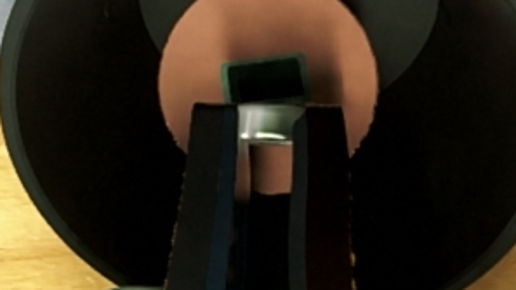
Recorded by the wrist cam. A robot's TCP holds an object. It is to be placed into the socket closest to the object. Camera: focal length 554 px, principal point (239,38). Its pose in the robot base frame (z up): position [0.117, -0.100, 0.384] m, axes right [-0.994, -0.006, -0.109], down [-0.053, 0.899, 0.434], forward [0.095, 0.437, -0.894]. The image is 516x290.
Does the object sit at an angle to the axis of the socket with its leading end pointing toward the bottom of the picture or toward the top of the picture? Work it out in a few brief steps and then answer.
Leading end at (277,132)
20 mm back along its center line: (272,124)
If it were straight, that would be at (265,151)
The difference has a component of 26.5 px toward the top of the picture
At about 7.09 px/mm, that's 26.5 / 7.09 = 3.7 mm
Its tail end leans asin(3.7 / 20) = 11° that way, so its leading end points toward the bottom of the picture
Final answer: down
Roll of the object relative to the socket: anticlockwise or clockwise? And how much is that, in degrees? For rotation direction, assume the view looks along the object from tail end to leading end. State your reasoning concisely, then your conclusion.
Across its leading end, its midline runs from (251,131) to (302,134)
Matched to the socket, that would run from (251,135) to (302,129)
So it's rolled about 10° clockwise
Final answer: 10° clockwise
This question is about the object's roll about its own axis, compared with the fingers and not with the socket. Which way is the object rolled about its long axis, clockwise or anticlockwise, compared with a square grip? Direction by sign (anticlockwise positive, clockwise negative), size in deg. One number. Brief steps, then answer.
Across its leading end, its midline runs from (251,131) to (302,134)
Square in the fingers, that would run from (251,132) to (302,132)
So it's rolled about 2° clockwise
Final answer: -2
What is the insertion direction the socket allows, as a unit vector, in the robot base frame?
[-0.05, 0.46, -0.88]
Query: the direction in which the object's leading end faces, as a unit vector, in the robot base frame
[-0.02, 0.62, -0.78]
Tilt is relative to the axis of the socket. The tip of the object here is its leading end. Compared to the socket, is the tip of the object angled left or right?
Left.
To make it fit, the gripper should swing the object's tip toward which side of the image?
Right
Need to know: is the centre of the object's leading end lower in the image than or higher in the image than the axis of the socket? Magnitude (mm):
8.6 mm lower
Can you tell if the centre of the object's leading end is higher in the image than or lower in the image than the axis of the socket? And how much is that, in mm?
8.6 mm lower
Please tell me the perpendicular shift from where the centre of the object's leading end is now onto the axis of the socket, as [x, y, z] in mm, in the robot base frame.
[3.3, -7.3, -4.1]
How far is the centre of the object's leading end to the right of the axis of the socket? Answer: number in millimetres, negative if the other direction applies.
2.8
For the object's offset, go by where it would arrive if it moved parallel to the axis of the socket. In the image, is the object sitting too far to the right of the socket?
Yes
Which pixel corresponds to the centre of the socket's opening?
(264,82)
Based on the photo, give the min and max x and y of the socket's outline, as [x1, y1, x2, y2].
[225, 56, 304, 108]
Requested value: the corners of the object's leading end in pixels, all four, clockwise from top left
(252,118), (303,120), (302,147), (251,145)
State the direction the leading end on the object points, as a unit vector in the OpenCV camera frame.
[0.10, 0.22, 0.97]
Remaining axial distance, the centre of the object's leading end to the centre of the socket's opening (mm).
Unclear when looking along the axis: roughly 1 to 13 mm. A side view would help.
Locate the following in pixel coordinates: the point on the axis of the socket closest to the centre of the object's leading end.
(261,84)
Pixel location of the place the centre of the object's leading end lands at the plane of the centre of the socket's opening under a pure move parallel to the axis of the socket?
(279,128)
